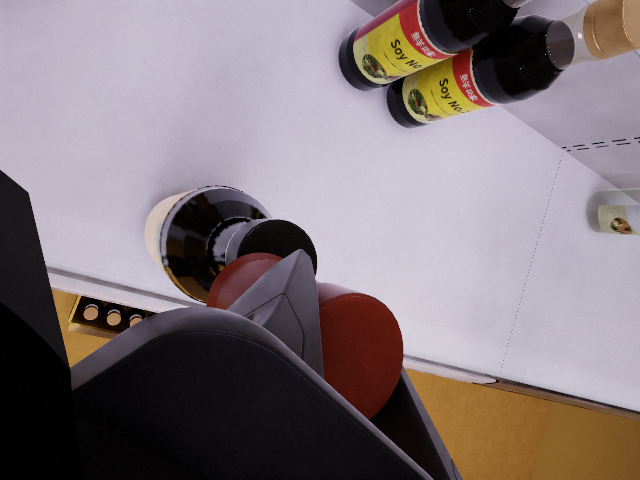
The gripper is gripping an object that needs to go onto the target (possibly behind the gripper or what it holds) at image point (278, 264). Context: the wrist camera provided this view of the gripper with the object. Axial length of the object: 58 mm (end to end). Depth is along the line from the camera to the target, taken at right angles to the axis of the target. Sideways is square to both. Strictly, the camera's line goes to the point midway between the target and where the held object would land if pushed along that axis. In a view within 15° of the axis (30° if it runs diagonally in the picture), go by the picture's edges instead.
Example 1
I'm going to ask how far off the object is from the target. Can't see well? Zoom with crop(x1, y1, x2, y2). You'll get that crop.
crop(140, 180, 420, 460)
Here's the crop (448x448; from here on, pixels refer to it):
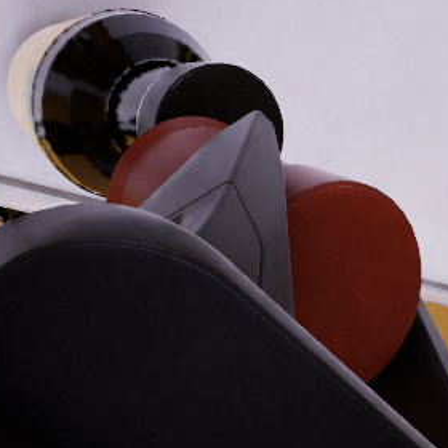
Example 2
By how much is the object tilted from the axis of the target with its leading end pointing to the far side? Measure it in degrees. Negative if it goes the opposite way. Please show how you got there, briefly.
Leading end at (192, 203)
50 mm back along its center line: (312, 281)
If it were straight, that would be at (296, 275)
The difference has a component of 17.6 px to the far side
At about 5.53 px/mm, that's 17.6 / 5.53 = 3.2 mm
Its rear end leans asin(3.2 / 50) = 4° that way, so its leading end points to the near side
Answer: -4
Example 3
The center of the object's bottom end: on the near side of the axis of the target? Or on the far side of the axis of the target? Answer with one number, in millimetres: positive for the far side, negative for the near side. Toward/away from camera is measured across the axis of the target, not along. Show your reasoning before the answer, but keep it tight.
Leading end at (192, 203), target at (222, 134)
Gap along the axis ≈ 8.2 mm
Pushed straight on, it lands at (180, 195)
Its miss has a component of 8.7 px to the near side
Scale that way ≈ 4.02 px/mm
Offset = 8.7 / 4.02 = 2.2 mm
Answer: -2.2
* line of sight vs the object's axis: 26 deg
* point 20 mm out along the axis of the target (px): (256, 146)
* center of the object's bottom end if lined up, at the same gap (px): (235, 139)
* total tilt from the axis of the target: 4 deg
